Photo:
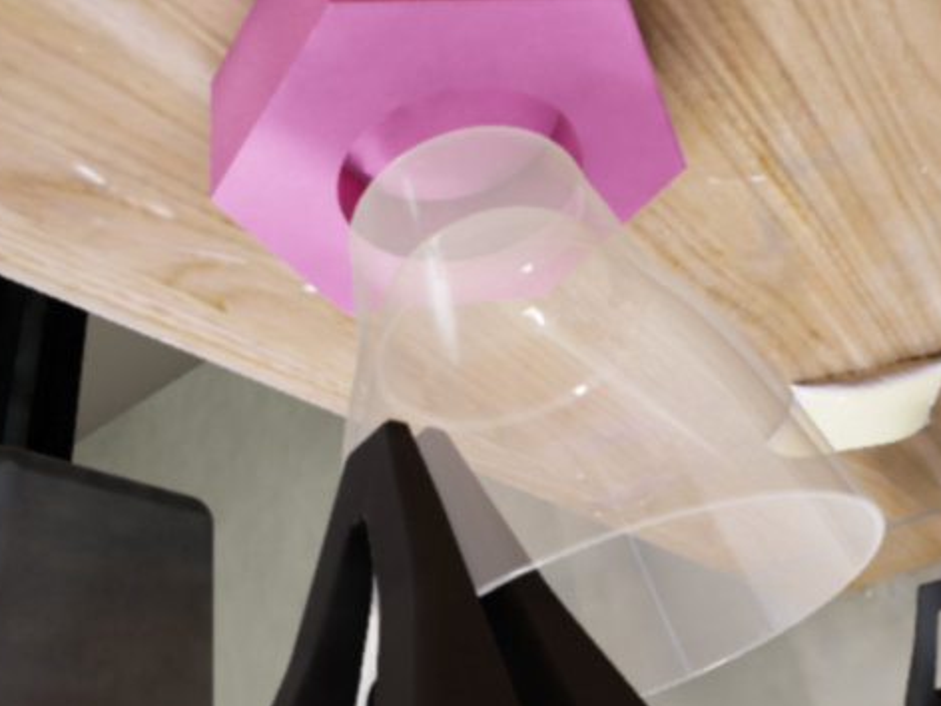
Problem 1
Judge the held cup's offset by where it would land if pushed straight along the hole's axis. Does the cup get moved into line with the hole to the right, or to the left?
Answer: right
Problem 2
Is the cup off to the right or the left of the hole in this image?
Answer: The left
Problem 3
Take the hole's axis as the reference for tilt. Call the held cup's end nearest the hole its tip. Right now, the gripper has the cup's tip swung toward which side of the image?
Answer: Left
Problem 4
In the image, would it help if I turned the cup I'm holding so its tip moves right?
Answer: Yes
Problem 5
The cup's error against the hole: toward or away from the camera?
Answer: Toward
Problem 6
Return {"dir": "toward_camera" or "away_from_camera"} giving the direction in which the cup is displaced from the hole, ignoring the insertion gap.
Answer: {"dir": "toward_camera"}
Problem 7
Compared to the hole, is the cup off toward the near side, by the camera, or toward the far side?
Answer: Toward the near side, 5.6 mm.
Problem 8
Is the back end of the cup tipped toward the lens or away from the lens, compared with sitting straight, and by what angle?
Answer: Toward the lens, 4°
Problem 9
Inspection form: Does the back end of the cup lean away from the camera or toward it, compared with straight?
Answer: The back end leans 4° toward the camera.
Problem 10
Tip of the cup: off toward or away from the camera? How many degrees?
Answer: Away, 4°
